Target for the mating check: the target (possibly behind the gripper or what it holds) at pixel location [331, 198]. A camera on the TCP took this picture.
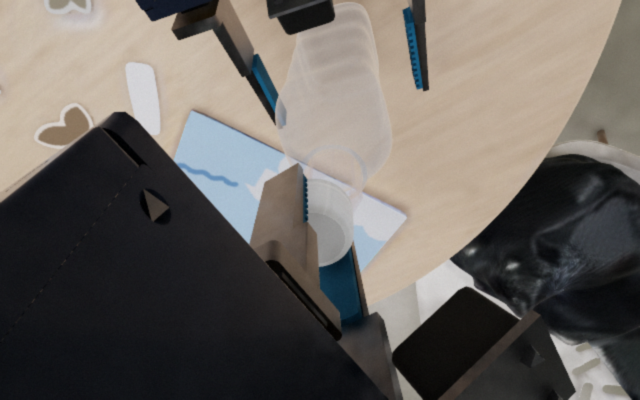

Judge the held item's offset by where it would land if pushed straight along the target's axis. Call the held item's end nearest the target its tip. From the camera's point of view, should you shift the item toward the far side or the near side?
The near side
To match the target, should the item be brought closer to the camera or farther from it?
Closer
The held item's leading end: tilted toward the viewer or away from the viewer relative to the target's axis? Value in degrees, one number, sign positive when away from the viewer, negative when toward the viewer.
5
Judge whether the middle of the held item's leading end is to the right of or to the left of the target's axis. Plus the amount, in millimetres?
6.8 mm left
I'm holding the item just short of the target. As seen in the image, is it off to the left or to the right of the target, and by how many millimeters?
To the left, 6.8 mm
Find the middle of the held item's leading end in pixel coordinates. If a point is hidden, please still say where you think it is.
[315, 207]
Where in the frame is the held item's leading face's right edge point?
[351, 210]
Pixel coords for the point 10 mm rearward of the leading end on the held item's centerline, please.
[313, 221]
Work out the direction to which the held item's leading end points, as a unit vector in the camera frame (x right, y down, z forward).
[0.05, -0.55, 0.83]
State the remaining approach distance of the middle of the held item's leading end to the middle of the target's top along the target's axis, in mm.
4.3 mm
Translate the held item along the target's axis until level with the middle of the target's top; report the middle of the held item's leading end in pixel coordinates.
[315, 201]
